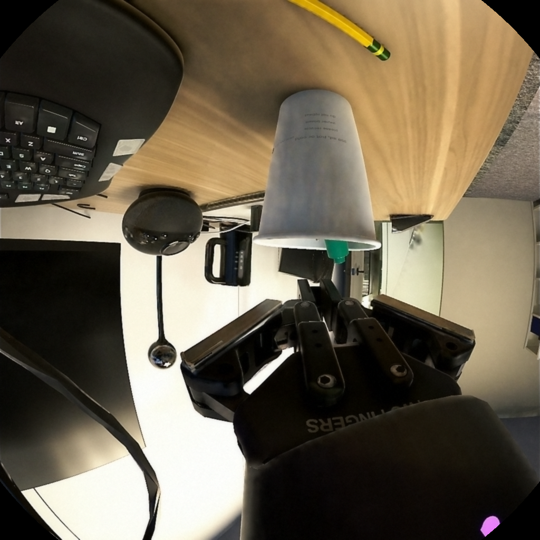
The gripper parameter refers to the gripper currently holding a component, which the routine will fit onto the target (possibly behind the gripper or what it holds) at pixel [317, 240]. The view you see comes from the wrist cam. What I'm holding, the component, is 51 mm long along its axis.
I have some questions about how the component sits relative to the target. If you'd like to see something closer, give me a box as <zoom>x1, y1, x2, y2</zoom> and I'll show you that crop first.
<zoom>250, 210, 350, 310</zoom>
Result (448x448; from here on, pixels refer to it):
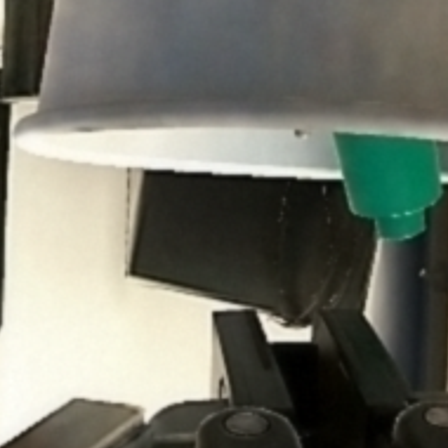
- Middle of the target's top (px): (302, 138)
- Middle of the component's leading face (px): (283, 343)
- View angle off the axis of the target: 85°
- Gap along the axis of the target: 32.5 mm
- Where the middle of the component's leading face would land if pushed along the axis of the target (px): (289, 137)
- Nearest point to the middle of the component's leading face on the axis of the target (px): (296, 342)
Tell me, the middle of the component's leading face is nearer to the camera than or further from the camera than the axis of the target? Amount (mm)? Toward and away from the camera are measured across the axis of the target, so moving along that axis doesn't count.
Hard to tell from this view: somewhere between 13.0 mm nearer and 4.0 mm further. A closer look or another angle would help.
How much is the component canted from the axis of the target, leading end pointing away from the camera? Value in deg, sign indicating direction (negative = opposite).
+4
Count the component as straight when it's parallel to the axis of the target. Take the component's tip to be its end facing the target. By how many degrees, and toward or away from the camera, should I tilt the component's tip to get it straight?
4 degrees, toward the camera.
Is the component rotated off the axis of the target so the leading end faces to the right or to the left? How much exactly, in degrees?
Left, 3°
